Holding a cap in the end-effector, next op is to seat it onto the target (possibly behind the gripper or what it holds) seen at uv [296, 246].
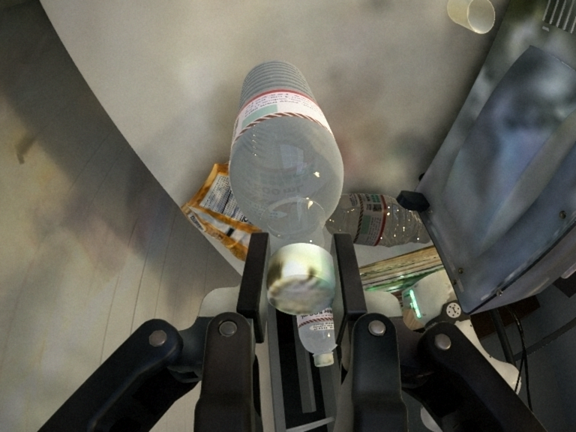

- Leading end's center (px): [301, 269]
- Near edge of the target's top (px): [293, 228]
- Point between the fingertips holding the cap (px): [301, 249]
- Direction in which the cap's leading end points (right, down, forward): [0.04, -0.56, 0.82]
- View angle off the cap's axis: 46 deg
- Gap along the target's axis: 11 mm
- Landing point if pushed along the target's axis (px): [298, 245]
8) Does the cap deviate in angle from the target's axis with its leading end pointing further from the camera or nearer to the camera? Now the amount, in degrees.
14 deg further
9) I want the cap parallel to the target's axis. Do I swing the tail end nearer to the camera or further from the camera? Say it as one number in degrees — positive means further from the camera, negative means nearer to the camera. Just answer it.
+14
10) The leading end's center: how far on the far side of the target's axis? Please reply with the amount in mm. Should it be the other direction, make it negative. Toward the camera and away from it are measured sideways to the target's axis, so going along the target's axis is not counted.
0
